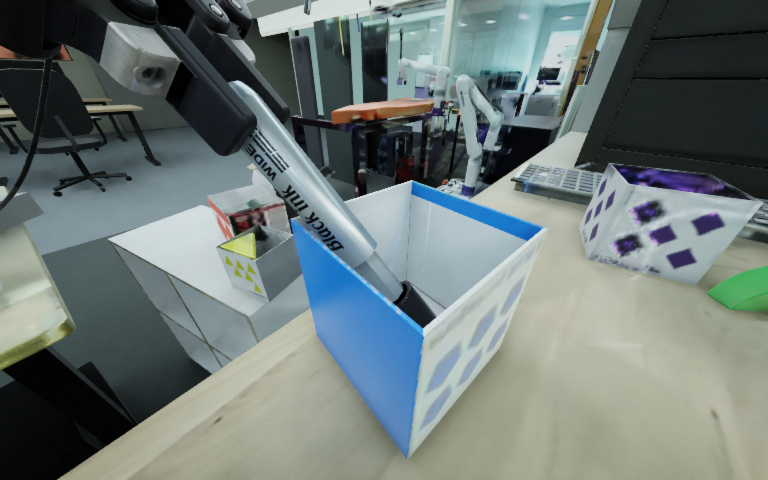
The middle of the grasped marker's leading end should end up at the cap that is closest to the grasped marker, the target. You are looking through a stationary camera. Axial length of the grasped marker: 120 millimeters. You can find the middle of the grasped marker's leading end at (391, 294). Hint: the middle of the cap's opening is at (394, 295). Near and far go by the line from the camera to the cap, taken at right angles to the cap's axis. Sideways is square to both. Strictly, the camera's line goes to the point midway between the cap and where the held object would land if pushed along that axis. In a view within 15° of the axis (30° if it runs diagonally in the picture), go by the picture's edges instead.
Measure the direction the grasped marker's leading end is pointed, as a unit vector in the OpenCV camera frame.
[0.58, 0.75, 0.31]
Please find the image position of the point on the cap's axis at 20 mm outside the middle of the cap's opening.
(373, 271)
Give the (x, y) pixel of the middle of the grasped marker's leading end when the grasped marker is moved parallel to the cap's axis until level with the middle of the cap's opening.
(394, 297)
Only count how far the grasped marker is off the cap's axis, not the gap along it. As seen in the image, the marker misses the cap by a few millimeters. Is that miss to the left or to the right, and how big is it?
To the left, 1.0 mm
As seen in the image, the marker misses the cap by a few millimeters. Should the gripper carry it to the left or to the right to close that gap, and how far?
To the right, 1.0 mm
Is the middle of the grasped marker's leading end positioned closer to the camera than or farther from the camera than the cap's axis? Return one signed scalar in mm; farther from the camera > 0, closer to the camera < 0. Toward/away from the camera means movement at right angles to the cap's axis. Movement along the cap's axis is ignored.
-1.2
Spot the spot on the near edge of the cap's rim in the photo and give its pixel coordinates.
(400, 301)
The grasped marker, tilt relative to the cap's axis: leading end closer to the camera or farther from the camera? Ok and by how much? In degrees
0°
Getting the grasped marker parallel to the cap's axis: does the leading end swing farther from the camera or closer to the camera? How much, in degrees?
0°
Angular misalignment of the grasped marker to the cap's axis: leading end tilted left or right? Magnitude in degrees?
left, 1°
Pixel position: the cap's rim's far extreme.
(389, 289)
